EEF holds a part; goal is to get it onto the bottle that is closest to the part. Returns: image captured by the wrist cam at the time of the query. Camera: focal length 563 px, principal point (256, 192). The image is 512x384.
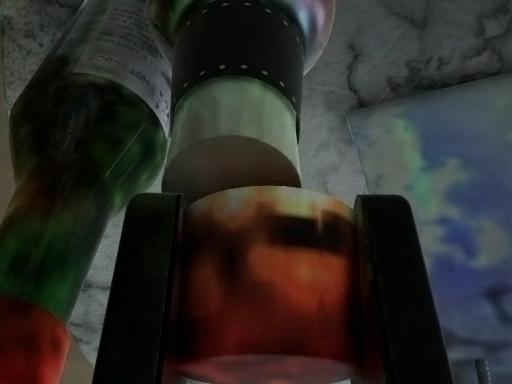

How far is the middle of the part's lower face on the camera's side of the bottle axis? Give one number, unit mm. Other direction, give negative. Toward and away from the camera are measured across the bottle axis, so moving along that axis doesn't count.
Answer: +0.5

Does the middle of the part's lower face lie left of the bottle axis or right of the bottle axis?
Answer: Right

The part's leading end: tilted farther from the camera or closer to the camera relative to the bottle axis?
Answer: Closer

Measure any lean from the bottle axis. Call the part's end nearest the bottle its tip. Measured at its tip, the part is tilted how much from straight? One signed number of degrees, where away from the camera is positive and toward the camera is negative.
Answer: -24°

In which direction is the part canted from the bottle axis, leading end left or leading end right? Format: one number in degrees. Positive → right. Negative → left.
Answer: 0
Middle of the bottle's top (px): (231, 194)
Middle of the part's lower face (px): (268, 227)
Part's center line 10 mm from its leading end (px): (268, 297)
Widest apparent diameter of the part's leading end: 181 px
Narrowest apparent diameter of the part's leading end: 75 px
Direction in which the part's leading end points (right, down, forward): [0.01, -0.88, 0.47]
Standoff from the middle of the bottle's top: 7.9 mm
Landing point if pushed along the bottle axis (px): (267, 192)
